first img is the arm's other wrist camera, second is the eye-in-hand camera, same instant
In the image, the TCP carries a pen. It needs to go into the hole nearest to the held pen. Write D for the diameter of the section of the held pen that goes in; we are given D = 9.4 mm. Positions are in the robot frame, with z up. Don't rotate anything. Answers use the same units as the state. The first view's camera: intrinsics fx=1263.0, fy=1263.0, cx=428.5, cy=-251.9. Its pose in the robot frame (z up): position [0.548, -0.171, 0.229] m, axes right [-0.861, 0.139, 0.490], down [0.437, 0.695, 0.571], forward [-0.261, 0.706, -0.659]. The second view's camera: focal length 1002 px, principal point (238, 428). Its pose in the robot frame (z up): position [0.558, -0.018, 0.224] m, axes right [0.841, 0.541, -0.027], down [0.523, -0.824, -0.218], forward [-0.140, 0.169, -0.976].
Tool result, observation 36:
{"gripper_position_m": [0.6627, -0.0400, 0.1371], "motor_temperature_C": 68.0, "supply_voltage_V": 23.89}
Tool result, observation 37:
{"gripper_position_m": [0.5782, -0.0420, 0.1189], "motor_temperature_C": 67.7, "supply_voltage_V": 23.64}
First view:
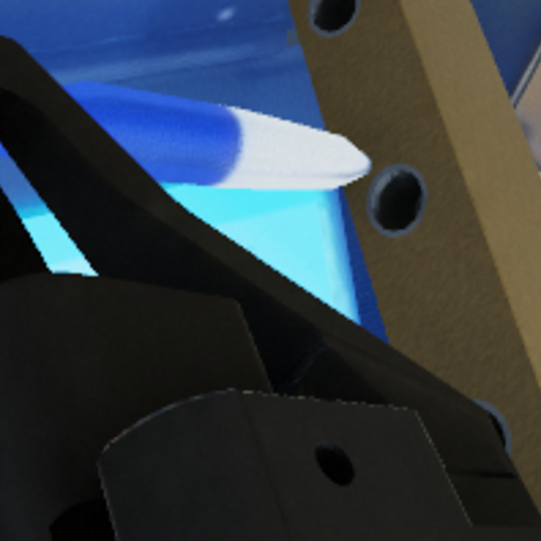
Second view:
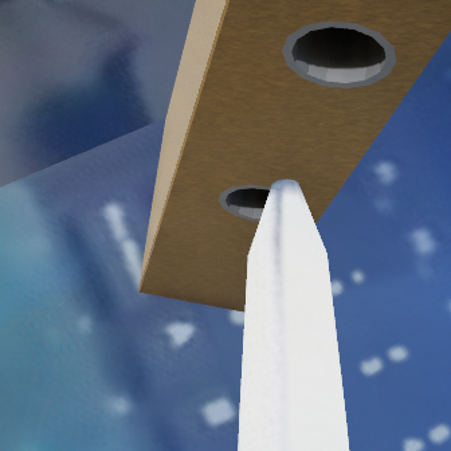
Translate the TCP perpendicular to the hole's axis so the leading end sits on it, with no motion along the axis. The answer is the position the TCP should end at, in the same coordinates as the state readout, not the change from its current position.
[0.5819, -0.0403, 0.1191]

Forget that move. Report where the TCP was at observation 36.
[0.6627, -0.0400, 0.1371]
